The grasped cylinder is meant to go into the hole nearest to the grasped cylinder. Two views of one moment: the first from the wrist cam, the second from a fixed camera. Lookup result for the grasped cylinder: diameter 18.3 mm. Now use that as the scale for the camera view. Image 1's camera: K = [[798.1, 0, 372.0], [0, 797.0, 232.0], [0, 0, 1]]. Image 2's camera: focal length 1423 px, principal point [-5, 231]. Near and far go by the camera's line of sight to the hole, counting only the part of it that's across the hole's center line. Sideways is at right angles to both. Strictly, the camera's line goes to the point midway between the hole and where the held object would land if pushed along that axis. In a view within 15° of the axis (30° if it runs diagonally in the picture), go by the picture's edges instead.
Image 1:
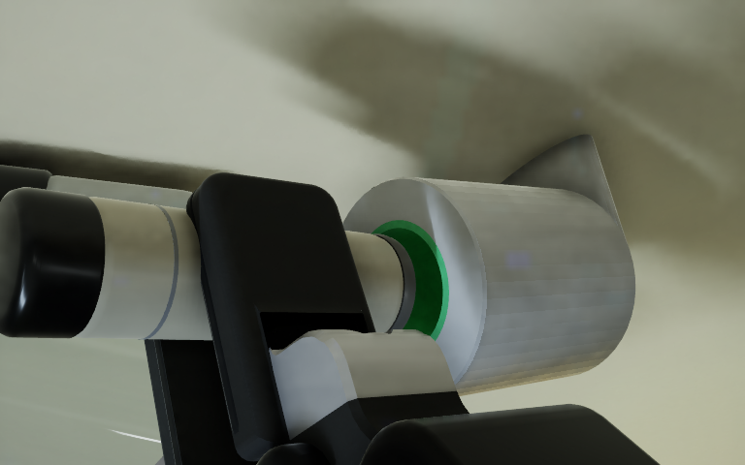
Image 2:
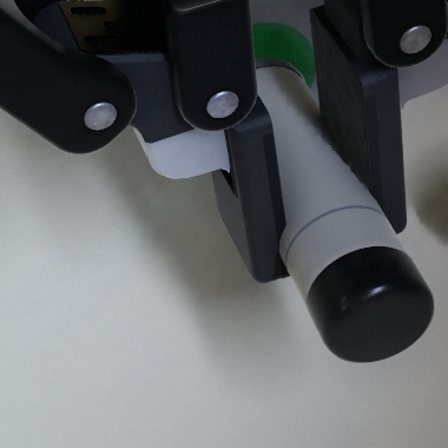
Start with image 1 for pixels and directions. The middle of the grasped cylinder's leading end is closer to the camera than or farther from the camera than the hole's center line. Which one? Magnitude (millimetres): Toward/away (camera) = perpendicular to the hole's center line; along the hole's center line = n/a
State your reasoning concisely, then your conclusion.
Image 1: leading end at [379, 289], hole at [397, 289]
Image 2: leading end at [255, 96], hole at [254, 79]
Let g be the gap along the axis, d the offset away from image 1's camera, and s the offset downward in image 1
s ≈ -0.3 mm
In image 1 it looks 3.0 mm out along the axis: 0.73 g + 0.68 d = 3.0
In image 2 it looks -1.5 mm across the axis (right is positive): 0.7 d + 0.71 s = -1.5
Solving: g = 5.8 mm, d = -1.8 mm
So: Closer, 1.8 mm
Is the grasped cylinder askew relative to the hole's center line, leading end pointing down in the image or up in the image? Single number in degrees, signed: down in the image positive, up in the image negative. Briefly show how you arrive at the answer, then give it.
Leading end at [379, 289]
50 mm back along its center line: [84, 266]
If it were straight, that would be at [84, 302]
The difference has a component of 36.2 px up in the image
At about 7.89 px/mm, that's 36.2 / 7.89 = 4.6 mm
Its rear end leans asin(4.6 / 50) = 5° that way, so its leading end points down in the image
So: +5
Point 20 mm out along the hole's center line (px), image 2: [293, 137]
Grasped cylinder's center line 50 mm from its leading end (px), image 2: [357, 282]
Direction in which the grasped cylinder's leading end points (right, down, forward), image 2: [-0.19, -0.66, 0.72]
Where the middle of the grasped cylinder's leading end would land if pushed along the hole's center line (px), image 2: [244, 80]
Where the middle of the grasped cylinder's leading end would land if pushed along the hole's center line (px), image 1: [405, 288]
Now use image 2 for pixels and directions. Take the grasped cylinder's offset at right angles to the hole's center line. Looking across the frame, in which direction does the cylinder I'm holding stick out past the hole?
To the left.
